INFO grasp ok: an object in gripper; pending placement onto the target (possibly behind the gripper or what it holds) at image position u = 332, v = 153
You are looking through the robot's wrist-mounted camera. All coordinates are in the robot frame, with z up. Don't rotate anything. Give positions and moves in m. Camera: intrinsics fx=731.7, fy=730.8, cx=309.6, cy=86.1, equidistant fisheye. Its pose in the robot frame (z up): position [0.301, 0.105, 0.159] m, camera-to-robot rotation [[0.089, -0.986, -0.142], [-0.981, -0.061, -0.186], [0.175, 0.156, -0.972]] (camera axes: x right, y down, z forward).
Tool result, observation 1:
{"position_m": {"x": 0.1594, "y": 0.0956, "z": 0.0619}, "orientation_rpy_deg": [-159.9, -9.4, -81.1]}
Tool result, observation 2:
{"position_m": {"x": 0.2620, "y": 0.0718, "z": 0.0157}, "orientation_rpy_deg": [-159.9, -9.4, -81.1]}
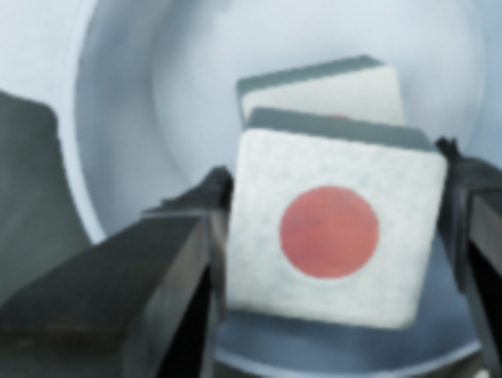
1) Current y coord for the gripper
0.0718
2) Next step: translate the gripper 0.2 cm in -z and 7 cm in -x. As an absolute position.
{"x": 0.1920, "y": 0.0718, "z": 0.0137}
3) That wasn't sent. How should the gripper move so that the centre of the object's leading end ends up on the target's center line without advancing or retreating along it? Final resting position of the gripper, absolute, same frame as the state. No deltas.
{"x": 0.2678, "y": 0.0677, "z": 0.0157}
